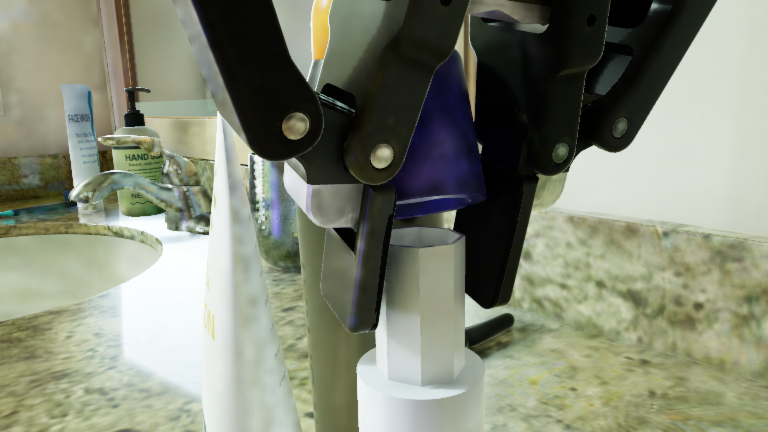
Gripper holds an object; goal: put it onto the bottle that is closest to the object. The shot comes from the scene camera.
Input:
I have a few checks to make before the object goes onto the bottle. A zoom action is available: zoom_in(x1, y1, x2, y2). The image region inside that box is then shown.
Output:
zoom_in(320, 60, 550, 290)
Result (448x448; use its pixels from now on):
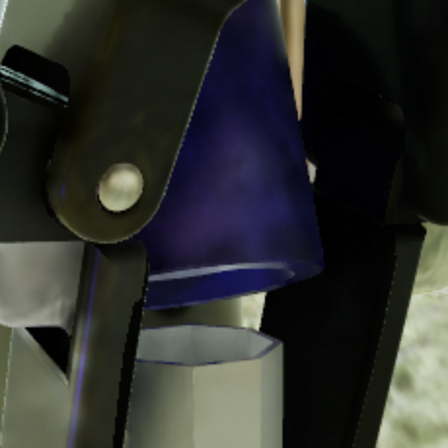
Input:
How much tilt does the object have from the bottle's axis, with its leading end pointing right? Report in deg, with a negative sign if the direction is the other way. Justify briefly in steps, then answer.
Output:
Leading end at (191, 289)
10 mm back along its center line: (180, 215)
If it were straight, that would be at (190, 213)
The difference has a component of 9.6 px left
At about 7.67 px/mm, that's 9.6 / 7.67 = 1.3 mm
Its tail end leans asin(1.3 / 10) = 7° that way, so its leading end points right
Answer: 7
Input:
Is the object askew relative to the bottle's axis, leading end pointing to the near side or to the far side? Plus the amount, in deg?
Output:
19° to the near side
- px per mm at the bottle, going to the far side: 1.8
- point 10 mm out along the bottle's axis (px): (191, 268)
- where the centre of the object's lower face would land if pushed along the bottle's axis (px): (191, 344)
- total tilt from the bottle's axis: 20°
